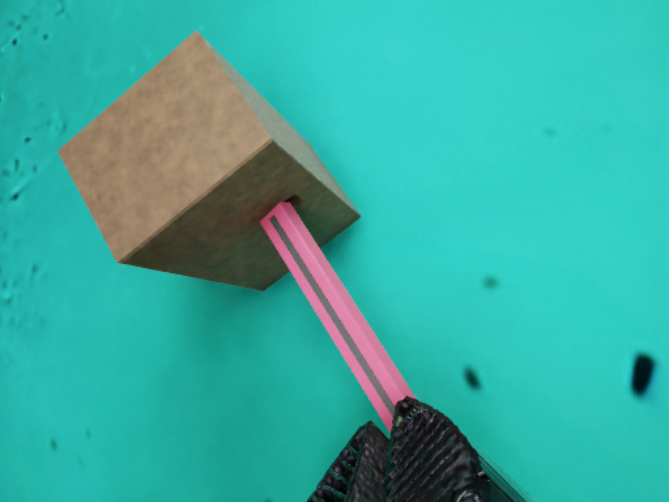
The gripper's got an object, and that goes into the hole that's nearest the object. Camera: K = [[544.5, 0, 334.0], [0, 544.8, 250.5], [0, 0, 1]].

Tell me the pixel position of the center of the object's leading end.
(274, 212)
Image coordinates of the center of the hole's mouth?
(282, 210)
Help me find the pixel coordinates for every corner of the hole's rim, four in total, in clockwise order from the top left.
(259, 220), (294, 193), (304, 201), (272, 226)
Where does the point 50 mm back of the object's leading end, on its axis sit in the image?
(357, 343)
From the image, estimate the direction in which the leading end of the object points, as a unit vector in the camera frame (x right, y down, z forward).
[-0.53, -0.80, 0.28]
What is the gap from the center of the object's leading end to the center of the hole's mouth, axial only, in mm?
0.9 mm
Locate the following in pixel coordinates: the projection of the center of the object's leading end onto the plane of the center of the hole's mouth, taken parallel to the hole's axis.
(273, 210)
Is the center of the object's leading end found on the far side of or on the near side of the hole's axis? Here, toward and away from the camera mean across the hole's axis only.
Near side
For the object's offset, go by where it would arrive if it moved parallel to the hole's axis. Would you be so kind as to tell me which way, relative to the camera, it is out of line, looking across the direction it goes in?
Toward the camera
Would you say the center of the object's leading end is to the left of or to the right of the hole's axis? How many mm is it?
Left, 2.5 mm
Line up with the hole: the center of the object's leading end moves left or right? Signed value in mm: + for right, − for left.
+2.5
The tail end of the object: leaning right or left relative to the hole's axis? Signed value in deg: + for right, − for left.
-1.1
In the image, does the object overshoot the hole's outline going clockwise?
No.
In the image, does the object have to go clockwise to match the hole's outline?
Yes.
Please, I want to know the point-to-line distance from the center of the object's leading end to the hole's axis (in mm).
5.3 mm
